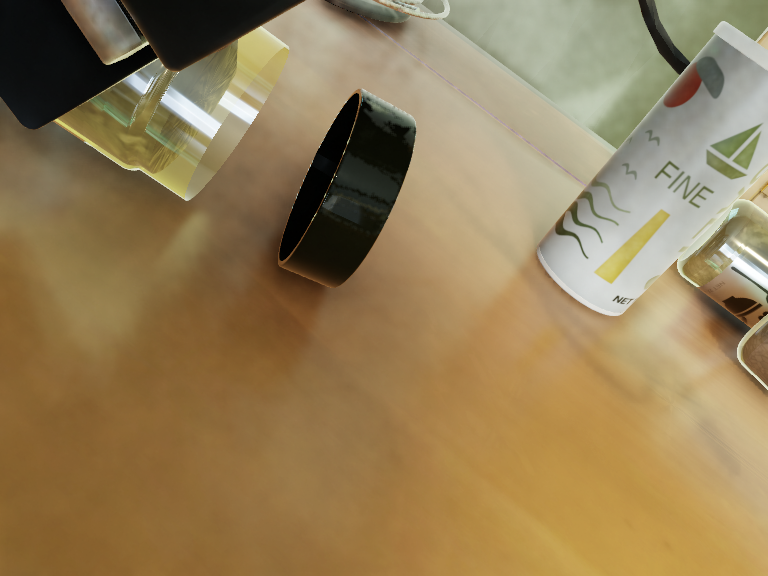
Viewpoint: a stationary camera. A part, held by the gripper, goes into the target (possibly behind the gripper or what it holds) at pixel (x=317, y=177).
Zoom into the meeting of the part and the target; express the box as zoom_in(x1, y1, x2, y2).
zoom_in(60, 0, 450, 390)
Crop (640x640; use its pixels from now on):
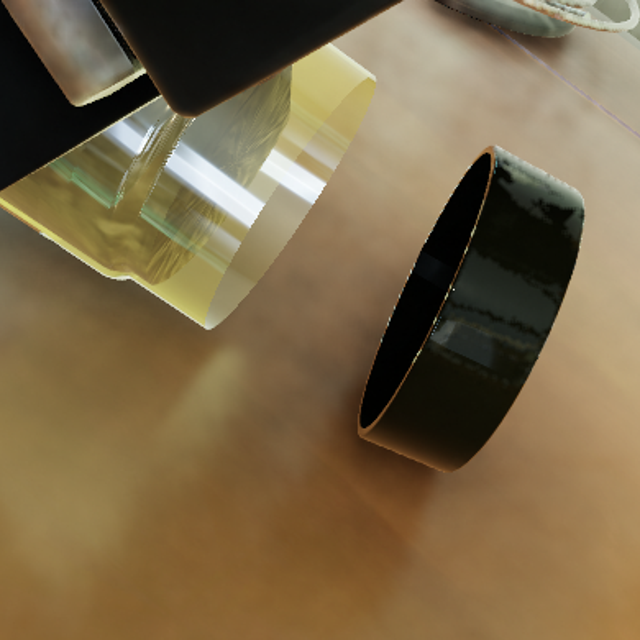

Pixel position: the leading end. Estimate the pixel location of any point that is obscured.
(291, 205)

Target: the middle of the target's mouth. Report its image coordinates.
(422, 291)

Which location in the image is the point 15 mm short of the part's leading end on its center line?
(193, 136)

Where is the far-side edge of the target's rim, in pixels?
(406, 282)

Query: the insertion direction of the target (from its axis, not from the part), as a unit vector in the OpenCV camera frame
[0.88, 0.39, 0.29]

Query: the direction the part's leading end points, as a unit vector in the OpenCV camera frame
[0.81, 0.55, 0.18]

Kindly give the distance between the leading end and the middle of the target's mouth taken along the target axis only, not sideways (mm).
20.4 mm

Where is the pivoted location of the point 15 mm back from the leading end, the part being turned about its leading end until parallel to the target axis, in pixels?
(182, 152)

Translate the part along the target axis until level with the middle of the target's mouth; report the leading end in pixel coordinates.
(431, 272)

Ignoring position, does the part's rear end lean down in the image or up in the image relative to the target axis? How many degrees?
up, 10°

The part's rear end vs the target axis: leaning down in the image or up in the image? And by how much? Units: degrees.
up, 10°

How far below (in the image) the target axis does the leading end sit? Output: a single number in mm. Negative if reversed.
-2.8

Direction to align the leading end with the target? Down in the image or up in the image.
down

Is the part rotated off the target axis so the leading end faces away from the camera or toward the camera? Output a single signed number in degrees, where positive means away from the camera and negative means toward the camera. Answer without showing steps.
-7

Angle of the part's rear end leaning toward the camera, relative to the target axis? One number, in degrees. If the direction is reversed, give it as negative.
-7
